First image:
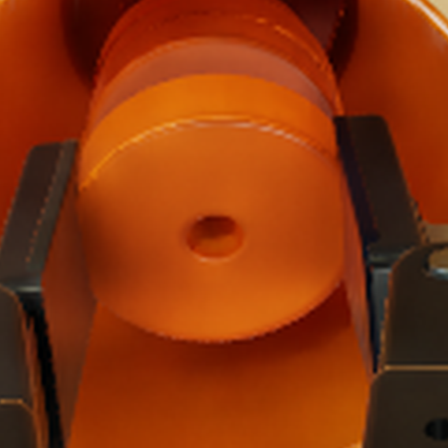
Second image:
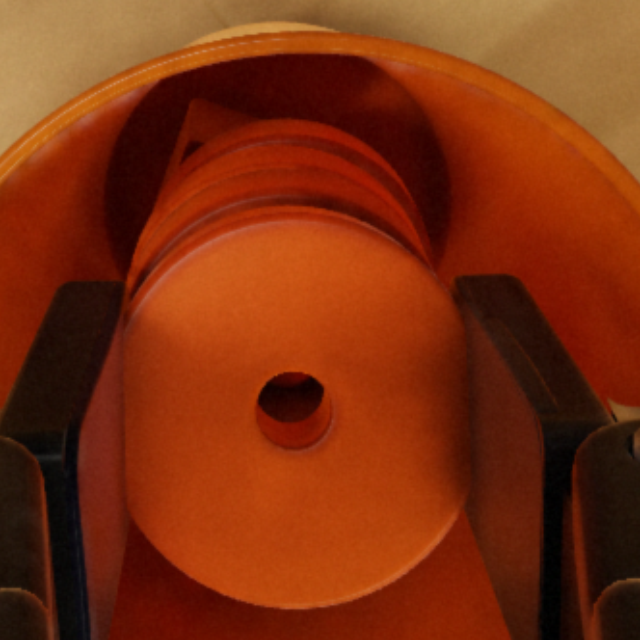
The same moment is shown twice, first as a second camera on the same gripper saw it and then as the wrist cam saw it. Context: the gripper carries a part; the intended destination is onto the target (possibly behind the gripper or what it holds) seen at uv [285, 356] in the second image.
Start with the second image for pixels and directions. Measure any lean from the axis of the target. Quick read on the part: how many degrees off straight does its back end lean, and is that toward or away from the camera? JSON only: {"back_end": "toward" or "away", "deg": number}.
{"back_end": "toward", "deg": 12}
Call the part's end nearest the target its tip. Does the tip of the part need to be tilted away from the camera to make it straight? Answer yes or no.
no
